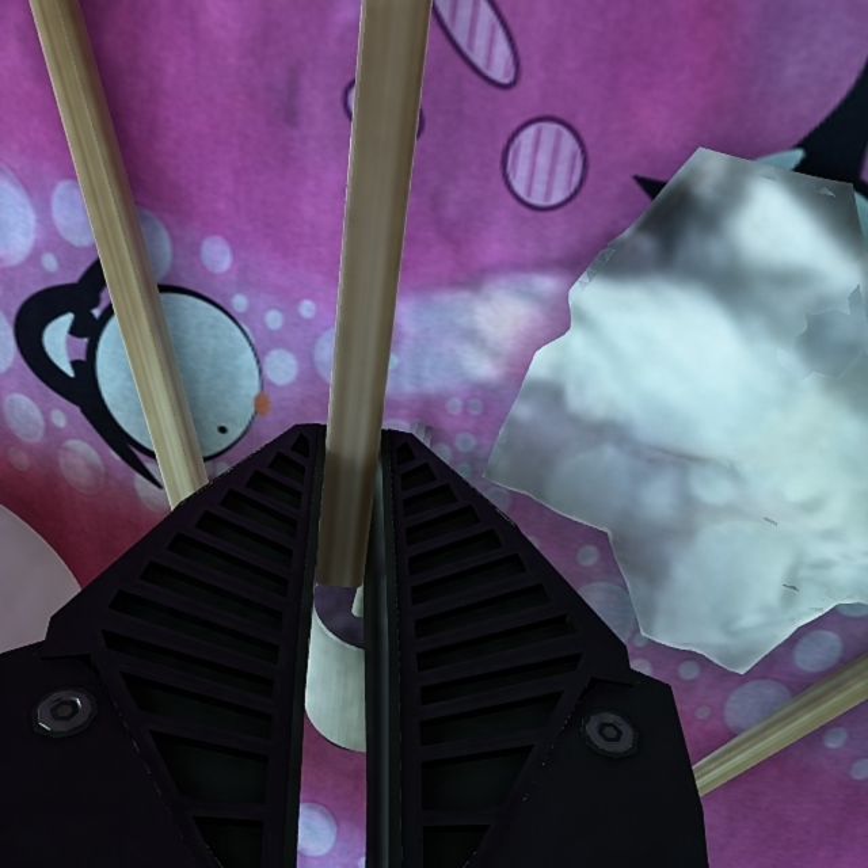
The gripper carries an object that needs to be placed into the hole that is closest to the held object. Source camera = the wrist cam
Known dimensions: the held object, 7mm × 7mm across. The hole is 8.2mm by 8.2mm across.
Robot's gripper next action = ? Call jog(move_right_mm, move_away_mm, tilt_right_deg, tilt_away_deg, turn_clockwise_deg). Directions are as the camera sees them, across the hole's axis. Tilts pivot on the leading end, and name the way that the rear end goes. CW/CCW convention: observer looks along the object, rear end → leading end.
jog(6.7, -0.9, 0, 0, 6)
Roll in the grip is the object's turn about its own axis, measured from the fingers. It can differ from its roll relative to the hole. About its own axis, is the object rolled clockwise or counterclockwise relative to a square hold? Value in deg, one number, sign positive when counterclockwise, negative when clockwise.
-4
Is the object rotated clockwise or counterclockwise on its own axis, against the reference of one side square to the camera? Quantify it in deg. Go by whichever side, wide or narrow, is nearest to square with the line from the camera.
clockwise, 2°
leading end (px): (339, 579)
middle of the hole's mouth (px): (382, 600)
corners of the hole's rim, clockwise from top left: (360, 577), (413, 586), (405, 625), (350, 615)
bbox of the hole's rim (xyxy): [350, 577, 413, 625]
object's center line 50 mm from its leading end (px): (370, 271)
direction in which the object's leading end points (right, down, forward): [-0.13, 0.81, 0.57]
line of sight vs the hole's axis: 45°
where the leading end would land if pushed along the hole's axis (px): (338, 591)
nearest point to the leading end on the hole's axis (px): (384, 589)
